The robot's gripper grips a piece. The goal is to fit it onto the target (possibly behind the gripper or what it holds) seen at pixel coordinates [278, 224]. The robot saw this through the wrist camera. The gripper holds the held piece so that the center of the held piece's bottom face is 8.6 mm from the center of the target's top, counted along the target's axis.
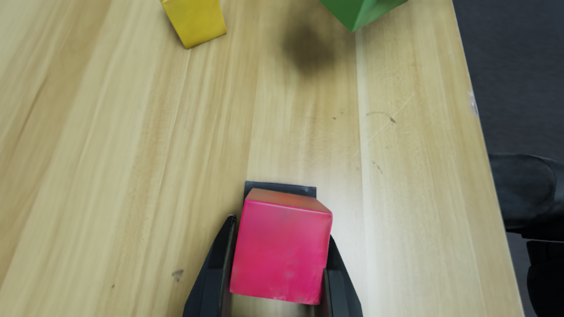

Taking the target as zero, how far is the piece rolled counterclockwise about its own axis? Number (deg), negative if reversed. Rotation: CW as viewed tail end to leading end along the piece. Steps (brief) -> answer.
Across its leading end, its midline runs from [247, 219] to [310, 229]
Matched to the target, that would run from [246, 223] to [311, 226]
So it's rolled about 6° clockwise
Answer: -6

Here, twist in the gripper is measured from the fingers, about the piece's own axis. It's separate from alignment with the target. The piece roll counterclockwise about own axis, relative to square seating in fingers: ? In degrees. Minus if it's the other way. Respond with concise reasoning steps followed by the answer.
Across its leading end, its midline runs from [247, 219] to [310, 229]
Square in the fingers, that would run from [246, 223] to [311, 226]
So it's rolled about 6° clockwise
Answer: -6

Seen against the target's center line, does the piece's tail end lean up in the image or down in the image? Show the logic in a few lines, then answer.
Leading end at [279, 224]
30 mm back along its center line: [282, 243]
If it were straight, that would be at [279, 226]
The difference has a component of 16.7 px down in the image
At about 2.28 px/mm, that's 16.7 / 2.28 = 7.3 mm
Its tail end leans asin(7.3 / 30) = 14° that way, so its leading end points up in the image
Answer: Down
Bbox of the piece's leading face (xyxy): [241, 187, 315, 262]
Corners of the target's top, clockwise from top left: [244, 180], [316, 184], [316, 273], [235, 269]
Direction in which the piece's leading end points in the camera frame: [-0.06, 0.04, 1.00]
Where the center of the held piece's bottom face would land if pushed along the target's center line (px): [279, 224]
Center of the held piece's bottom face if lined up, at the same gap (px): [278, 224]
